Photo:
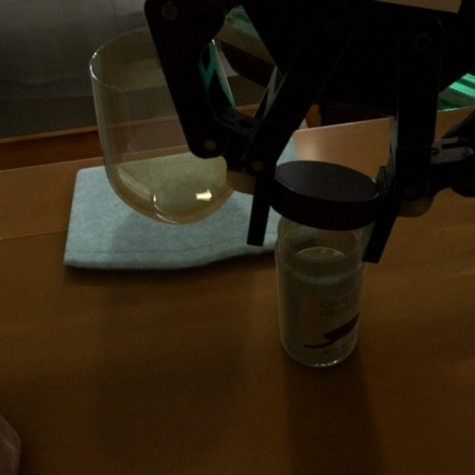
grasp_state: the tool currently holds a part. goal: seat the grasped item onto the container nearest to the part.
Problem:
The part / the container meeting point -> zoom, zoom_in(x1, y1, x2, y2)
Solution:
zoom_in(220, 110, 390, 280)
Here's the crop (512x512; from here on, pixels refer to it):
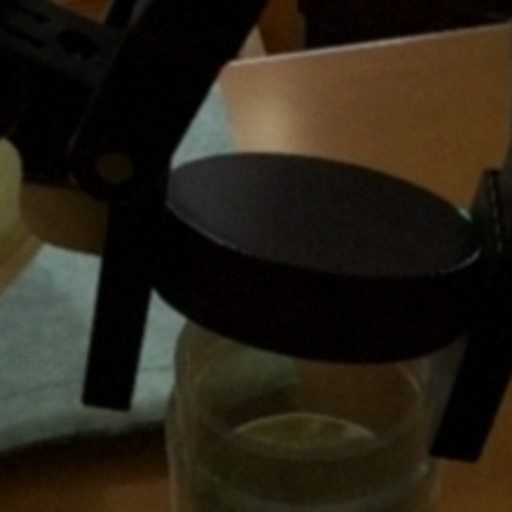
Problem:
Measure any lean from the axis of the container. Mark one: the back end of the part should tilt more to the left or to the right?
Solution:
left
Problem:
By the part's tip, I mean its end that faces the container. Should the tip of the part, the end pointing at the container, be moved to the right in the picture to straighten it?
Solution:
Yes
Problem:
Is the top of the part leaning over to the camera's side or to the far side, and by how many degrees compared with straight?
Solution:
To the far side, 21 degrees.
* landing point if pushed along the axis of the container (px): (301,357)
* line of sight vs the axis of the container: 43 deg
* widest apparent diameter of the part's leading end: 323 px
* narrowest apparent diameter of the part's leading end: 128 px
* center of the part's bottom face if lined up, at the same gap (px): (309,290)
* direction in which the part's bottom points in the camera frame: [-0.11, 0.87, 0.47]
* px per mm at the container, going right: 7.0
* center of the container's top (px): (306,358)
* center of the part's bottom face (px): (303,290)
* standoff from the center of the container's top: 13.6 mm
